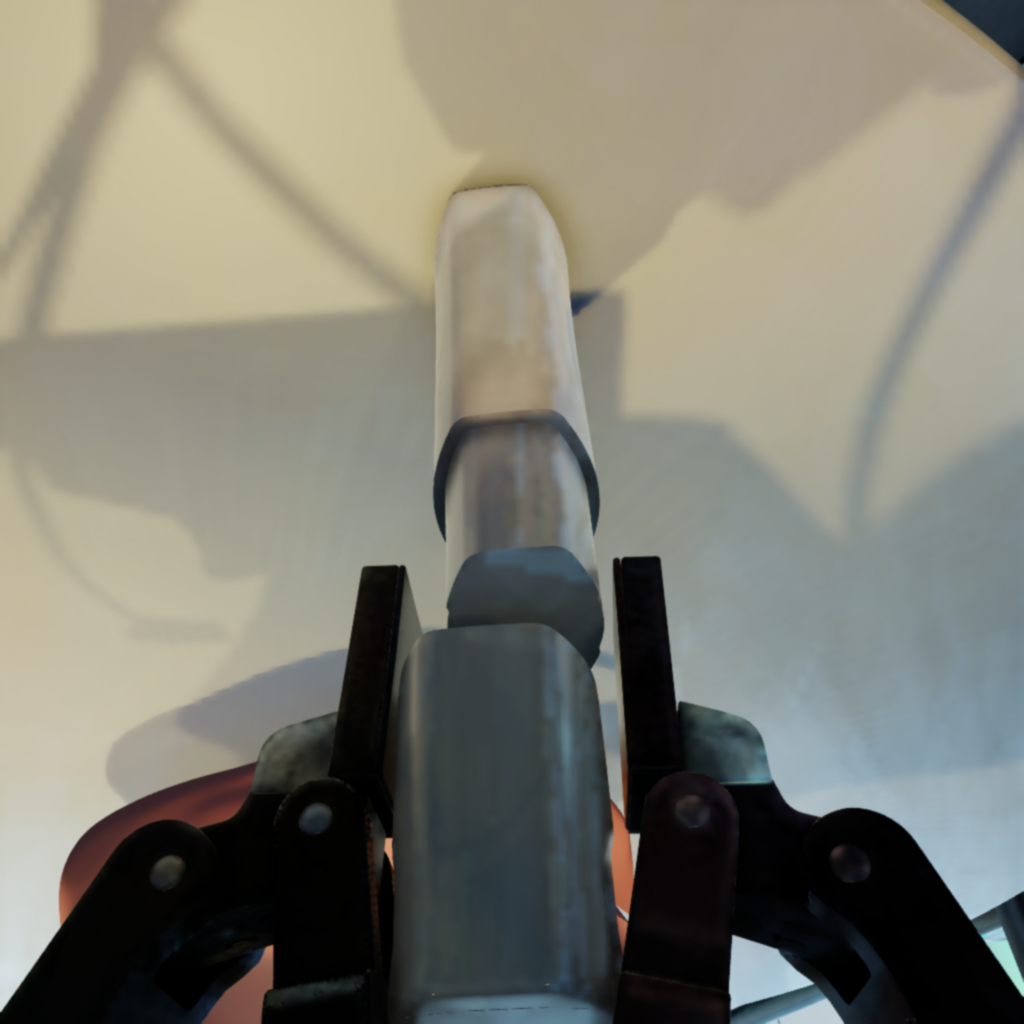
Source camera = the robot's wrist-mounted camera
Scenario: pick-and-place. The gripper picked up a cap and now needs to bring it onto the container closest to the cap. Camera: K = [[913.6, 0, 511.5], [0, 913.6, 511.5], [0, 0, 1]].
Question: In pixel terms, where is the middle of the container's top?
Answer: (525, 631)
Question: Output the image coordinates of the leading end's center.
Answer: (499, 697)
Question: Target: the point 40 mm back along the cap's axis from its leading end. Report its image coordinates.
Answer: (508, 996)
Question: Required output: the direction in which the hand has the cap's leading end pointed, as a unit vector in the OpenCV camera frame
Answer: [-0.03, -0.81, 0.59]
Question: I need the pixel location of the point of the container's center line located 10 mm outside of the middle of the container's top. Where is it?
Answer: (528, 686)
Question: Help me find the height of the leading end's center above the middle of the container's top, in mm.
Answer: 10.8 mm
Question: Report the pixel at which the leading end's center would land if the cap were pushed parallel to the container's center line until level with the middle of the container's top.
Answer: (497, 637)
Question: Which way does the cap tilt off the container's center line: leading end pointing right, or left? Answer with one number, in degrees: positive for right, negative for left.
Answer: 1
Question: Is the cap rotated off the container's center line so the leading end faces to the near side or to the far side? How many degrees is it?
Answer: Near side, 6°
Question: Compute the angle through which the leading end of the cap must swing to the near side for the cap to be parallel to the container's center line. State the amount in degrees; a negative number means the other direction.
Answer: -6
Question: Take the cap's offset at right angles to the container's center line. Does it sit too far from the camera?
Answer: Yes.
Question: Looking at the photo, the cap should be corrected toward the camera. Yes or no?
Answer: Yes
